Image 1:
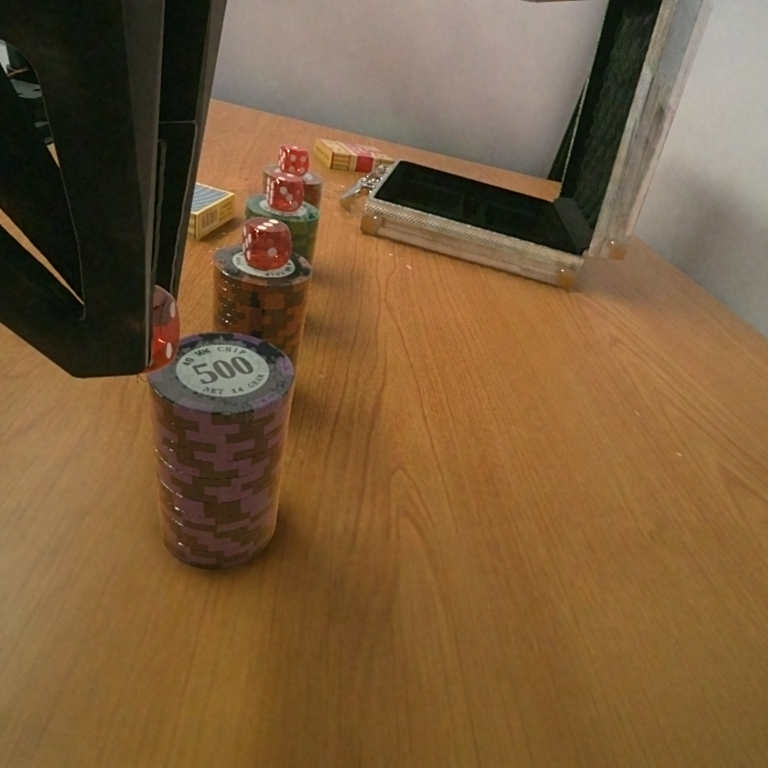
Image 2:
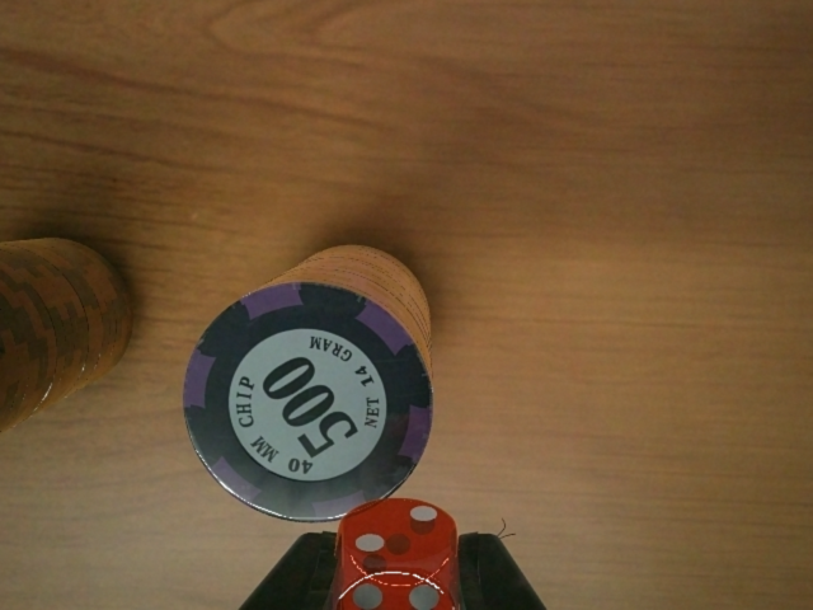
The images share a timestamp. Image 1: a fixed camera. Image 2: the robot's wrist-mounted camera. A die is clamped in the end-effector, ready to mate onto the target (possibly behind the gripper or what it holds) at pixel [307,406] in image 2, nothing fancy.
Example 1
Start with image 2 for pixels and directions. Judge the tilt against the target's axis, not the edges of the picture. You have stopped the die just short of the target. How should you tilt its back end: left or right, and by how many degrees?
Left, 2°
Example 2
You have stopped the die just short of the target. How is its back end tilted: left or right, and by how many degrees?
Right, 2°
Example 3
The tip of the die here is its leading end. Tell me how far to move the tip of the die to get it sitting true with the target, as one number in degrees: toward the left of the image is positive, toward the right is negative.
-2°
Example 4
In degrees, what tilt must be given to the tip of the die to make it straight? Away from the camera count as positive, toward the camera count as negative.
+5°
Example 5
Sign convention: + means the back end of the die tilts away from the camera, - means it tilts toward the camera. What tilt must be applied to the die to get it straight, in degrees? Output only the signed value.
-5
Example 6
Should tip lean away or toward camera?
away
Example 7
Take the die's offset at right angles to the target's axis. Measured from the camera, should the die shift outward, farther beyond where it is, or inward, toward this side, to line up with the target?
Inward
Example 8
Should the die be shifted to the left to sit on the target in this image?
Yes
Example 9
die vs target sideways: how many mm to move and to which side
18.3 mm, left
